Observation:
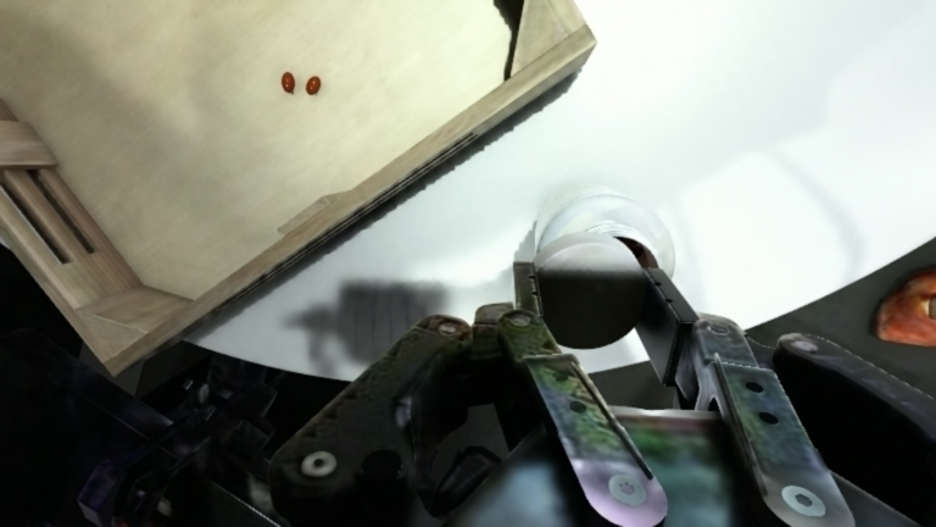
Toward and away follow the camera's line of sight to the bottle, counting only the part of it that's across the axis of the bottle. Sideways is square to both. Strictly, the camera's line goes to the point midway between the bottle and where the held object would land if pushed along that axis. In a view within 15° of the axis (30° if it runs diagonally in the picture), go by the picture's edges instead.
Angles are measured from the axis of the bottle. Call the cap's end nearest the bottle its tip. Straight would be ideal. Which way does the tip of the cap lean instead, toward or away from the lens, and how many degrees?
Toward the lens, 11°

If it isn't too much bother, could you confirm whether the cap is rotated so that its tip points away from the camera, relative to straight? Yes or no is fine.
No

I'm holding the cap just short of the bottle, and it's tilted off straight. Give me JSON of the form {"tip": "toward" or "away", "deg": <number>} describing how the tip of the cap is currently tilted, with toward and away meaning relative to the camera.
{"tip": "toward", "deg": 11}

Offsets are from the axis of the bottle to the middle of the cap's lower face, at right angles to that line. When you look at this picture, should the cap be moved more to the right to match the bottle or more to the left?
right

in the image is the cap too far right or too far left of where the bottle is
too far left
